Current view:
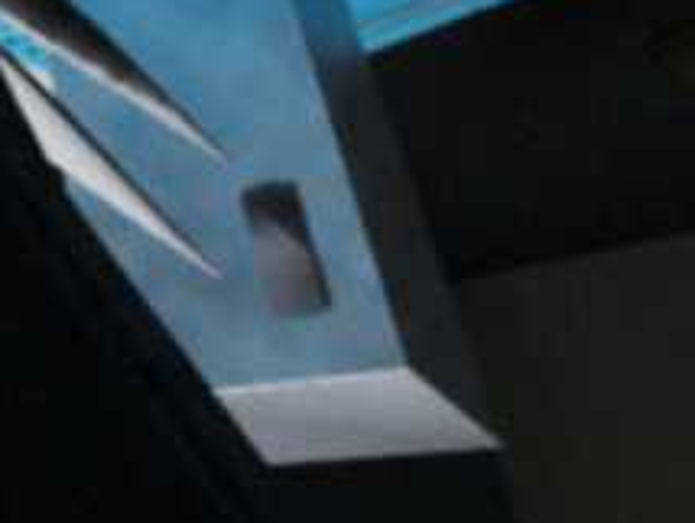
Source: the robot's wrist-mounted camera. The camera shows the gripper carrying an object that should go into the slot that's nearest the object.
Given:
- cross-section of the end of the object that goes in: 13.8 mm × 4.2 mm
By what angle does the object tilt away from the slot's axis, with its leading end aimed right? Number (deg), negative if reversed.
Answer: 0
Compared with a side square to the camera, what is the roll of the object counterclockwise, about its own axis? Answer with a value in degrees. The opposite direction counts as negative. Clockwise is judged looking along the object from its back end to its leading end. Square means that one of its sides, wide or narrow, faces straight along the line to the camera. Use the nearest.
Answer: 34
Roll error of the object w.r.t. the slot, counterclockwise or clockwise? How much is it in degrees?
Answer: clockwise, 17°
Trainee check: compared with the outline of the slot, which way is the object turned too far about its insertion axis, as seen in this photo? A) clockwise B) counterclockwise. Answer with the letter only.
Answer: A
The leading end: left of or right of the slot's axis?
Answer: left
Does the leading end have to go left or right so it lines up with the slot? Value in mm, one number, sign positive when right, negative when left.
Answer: 1.7
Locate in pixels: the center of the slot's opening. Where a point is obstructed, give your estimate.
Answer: (283, 247)
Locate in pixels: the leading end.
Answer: (228, 219)
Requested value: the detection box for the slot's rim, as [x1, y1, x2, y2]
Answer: [242, 180, 328, 318]
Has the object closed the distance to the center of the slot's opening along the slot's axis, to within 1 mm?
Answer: no
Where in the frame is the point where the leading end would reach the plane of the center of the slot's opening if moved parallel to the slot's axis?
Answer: (270, 253)
